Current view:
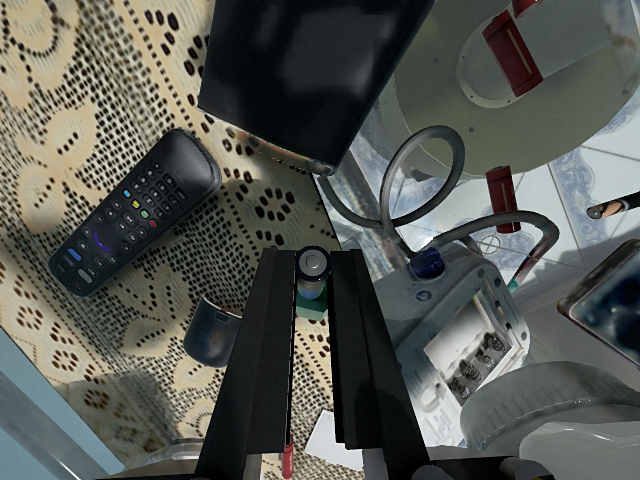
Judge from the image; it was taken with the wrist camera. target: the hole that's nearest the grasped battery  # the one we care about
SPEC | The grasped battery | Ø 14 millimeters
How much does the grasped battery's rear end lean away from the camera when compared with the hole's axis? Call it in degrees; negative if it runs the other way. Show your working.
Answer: Leading end at (310, 287)
50 mm back along its center line: (313, 261)
If it were straight, that would be at (312, 246)
The difference has a component of 14.5 px nearer to the camera
At about 2.45 px/mm, that's 14.5 / 2.45 = 5.9 mm
Its rear end leans asin(5.9 / 50) = 7° that way, so its leading end points further from the camera
=> -7
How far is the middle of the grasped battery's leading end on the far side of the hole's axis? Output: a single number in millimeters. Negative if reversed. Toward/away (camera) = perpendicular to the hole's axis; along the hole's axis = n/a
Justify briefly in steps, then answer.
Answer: Leading end at (310, 287), hole at (315, 285)
Gap along the axis ≈ 1.3 mm
Pushed straight in, it lands at (310, 288)
Its miss has a component of 3.6 px nearer to the camera
Scale that way ≈ 1.65 px/mm
Offset = 3.6 / 1.65 = 2.2 mm
=> -2.2
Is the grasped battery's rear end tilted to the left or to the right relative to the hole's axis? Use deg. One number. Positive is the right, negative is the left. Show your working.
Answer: Leading end at (310, 287)
50 mm back along its center line: (313, 261)
If it were straight, that would be at (312, 246)
The difference has a component of 1.7 px to the right
At about 2.73 px/mm, that's 1.7 / 2.73 = 0.6 mm
Its rear end leans asin(0.6 / 50) = 1° that way, so its leading end points to the left
=> 1
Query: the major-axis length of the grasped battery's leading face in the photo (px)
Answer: 24
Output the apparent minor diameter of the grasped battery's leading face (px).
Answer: 24
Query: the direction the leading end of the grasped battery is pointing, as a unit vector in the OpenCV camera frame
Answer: [-0.06, 0.40, 0.91]
